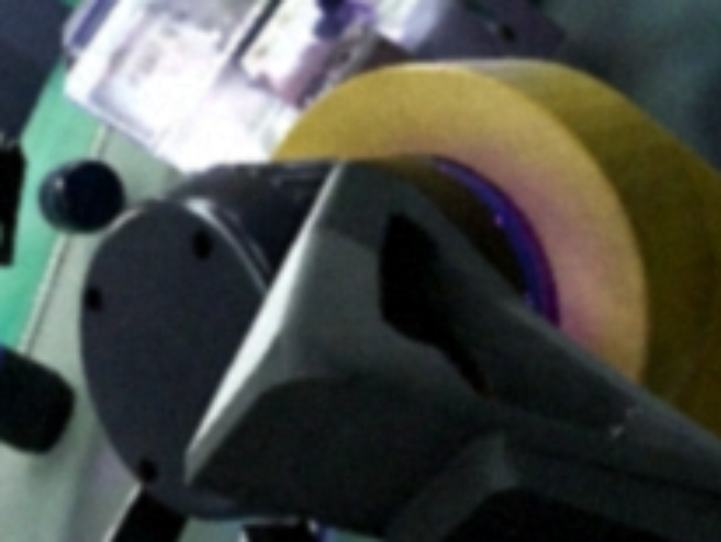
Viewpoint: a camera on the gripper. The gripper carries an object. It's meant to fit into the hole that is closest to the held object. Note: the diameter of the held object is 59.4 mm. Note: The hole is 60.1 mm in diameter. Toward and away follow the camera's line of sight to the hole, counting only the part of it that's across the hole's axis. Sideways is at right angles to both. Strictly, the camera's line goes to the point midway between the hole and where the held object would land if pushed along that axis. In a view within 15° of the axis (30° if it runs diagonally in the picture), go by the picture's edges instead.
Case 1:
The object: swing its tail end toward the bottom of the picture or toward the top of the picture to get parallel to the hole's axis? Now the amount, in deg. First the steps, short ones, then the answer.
Leading end at [420, 300]
50 mm back along its center line: [238, 348]
If it were straight, that would be at [247, 365]
The difference has a component of 18.5 px toward the top of the picture
At about 6.24 px/mm, that's 18.5 / 6.24 = 3.0 mm
Its tail end leans asin(3.0 / 50) = 3° that way, so its leading end points toward the bottom of the picture
Answer: down, 3°

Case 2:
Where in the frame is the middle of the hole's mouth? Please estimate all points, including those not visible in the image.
[422, 303]

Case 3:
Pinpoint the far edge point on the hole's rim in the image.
[316, 343]

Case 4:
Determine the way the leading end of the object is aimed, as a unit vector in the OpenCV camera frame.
[0.58, 0.05, 0.81]

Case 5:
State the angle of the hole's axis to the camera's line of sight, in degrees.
36°

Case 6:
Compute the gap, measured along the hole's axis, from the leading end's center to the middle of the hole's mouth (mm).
2.2 mm
